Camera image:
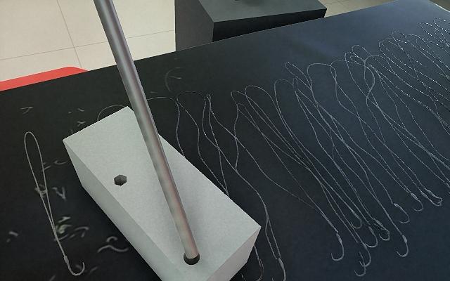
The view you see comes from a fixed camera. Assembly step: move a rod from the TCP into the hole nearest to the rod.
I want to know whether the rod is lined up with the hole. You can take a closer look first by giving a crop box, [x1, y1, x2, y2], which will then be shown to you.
[140, 181, 240, 281]
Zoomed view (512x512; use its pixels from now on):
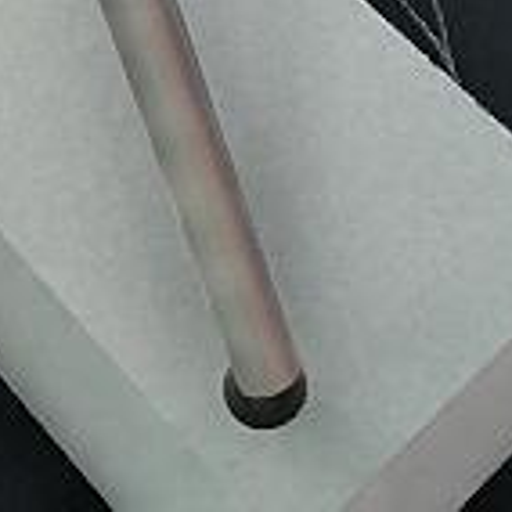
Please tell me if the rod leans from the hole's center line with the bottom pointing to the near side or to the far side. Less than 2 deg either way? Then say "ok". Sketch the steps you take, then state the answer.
Bottom at (270, 374)
20 mm back along its center line: (192, 154)
If it were straight, that would be at (277, 258)
The difference has a component of 123.6 px to the far side
At about 13.57 px/mm, that's 123.6 / 13.57 = 9.1 mm
Its rear end leans asin(9.1 / 20) = 27° that way, so its bottom points to the near side
Final answer: Near side
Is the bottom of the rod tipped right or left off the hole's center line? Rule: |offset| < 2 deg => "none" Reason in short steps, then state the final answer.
Bottom at (270, 374)
20 mm back along its center line: (192, 154)
If it were straight, that would be at (277, 258)
The difference has a component of 94.7 px left
At about 14.76 px/mm, that's 94.7 / 14.76 = 6.4 mm
Its rear end leans asin(6.4 / 20) = 19° that way, so its bottom points right
Final answer: Right
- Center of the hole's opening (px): (265, 387)
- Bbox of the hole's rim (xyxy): [222, 346, 307, 430]
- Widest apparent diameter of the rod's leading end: 69 px
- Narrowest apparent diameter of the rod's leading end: 42 px
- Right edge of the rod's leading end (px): (302, 366)
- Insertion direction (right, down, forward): [-0.10, 0.65, 0.75]
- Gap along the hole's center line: 2.0 mm
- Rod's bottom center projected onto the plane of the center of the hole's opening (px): (269, 384)
